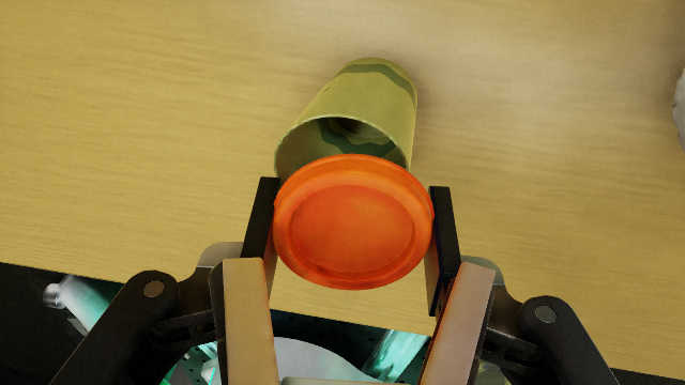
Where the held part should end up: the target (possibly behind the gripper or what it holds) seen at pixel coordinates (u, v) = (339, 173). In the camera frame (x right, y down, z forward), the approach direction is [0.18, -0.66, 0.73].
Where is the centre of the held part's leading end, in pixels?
x=351, y=221

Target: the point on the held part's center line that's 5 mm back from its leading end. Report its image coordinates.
x=350, y=232

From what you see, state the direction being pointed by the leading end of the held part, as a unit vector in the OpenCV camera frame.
[0.07, -0.61, 0.79]

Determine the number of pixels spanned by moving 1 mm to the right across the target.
3.1

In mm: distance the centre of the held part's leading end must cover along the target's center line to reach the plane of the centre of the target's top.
11.5 mm

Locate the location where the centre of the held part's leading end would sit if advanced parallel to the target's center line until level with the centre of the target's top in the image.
x=356, y=197

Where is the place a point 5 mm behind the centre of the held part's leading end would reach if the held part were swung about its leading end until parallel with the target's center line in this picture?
x=348, y=233

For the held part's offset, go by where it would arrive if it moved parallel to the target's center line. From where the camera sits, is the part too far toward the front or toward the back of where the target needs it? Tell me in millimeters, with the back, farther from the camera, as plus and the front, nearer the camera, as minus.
+8.5 mm

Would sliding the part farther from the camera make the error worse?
Yes

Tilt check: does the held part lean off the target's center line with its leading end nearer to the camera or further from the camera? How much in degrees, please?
Further, 6°

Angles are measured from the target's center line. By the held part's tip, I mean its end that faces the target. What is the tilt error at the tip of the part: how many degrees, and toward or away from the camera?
6° away from the camera

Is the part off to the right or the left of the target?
It's off to the right.

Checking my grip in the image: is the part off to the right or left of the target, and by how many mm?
Right, 7.6 mm

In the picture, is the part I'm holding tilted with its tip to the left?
Yes

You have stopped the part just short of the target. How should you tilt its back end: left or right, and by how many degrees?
Left, 5°
